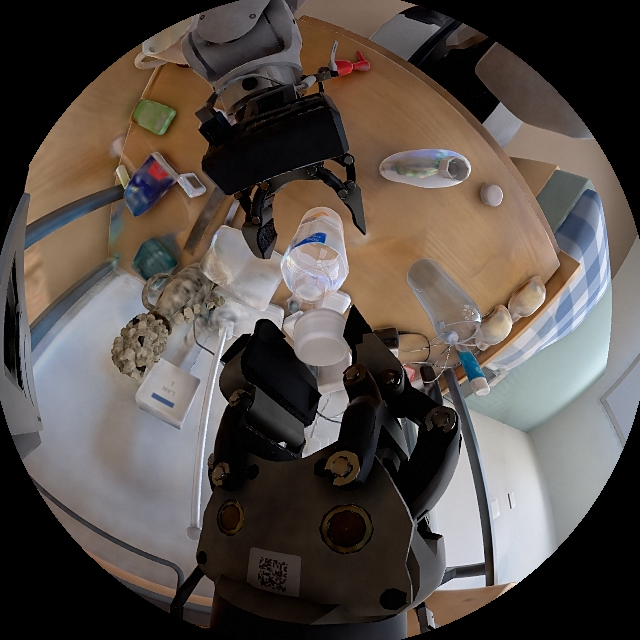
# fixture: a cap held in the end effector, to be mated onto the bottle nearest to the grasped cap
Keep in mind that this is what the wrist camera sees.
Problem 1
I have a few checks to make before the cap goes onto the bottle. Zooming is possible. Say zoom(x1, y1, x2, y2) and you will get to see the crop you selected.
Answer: zoom(260, 250, 390, 380)
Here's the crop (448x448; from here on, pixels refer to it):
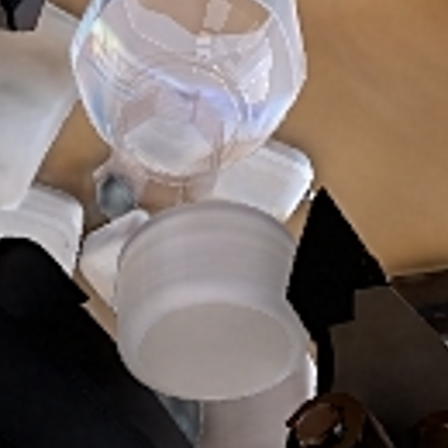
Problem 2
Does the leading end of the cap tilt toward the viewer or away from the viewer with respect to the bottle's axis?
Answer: toward
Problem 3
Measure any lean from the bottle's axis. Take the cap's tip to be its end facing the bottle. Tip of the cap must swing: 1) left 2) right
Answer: 2
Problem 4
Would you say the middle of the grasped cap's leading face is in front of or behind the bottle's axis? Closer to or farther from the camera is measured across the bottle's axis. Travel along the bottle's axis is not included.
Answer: in front
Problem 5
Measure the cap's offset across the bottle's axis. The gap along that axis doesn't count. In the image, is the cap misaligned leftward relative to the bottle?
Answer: No
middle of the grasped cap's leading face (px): (209, 266)
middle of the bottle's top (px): (165, 161)
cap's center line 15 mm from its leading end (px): (214, 340)
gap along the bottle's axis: 40.9 mm
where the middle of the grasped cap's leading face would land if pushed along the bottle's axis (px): (218, 140)
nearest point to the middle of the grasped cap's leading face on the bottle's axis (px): (142, 290)
